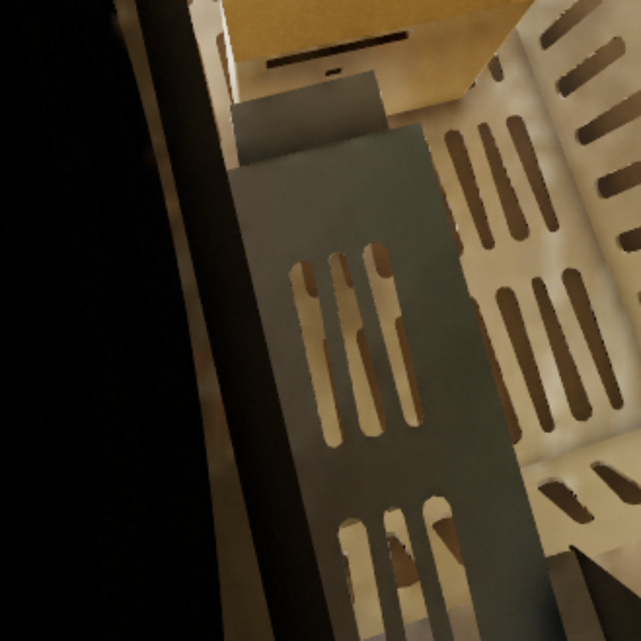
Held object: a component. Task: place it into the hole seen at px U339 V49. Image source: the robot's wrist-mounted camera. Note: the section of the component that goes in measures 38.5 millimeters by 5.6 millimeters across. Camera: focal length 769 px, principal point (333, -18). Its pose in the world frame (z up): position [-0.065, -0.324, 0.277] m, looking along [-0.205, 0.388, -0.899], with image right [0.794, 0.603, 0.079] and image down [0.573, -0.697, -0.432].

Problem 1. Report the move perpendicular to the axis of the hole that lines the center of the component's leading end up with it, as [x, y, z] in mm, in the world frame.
[7.4, 9.3, 1.5]

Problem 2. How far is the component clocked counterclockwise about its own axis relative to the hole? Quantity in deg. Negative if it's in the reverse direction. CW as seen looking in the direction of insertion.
9

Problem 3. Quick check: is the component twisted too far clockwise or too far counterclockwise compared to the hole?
counterclockwise

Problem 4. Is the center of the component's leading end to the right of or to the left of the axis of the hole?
Left

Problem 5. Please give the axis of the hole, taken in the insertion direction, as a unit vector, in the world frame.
[-0.78, 0.62, 0.00]

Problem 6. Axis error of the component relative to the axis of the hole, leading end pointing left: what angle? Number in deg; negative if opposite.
-1

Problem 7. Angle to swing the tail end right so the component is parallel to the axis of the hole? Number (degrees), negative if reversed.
1

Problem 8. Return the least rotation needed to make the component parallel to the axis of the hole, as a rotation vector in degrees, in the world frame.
[2, 2, 2]

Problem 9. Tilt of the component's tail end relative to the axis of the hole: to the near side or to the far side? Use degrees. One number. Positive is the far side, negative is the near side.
-3

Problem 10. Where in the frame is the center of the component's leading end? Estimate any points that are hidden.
(302, 90)

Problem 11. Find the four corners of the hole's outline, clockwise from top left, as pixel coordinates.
(265, 60), (412, 29), (408, 38), (265, 69)

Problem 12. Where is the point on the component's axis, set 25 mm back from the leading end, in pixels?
(323, 185)

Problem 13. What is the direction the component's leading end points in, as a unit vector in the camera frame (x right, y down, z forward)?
[-0.22, -0.86, 0.45]

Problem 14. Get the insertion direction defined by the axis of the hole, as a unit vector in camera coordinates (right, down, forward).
[-0.25, -0.88, 0.40]

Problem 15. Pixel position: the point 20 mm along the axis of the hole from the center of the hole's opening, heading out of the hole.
(359, 121)

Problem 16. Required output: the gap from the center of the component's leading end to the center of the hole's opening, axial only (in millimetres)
8.5

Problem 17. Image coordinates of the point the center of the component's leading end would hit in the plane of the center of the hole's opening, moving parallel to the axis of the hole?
(295, 60)

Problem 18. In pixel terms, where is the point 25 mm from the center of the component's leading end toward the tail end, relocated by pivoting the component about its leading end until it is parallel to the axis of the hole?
(326, 186)
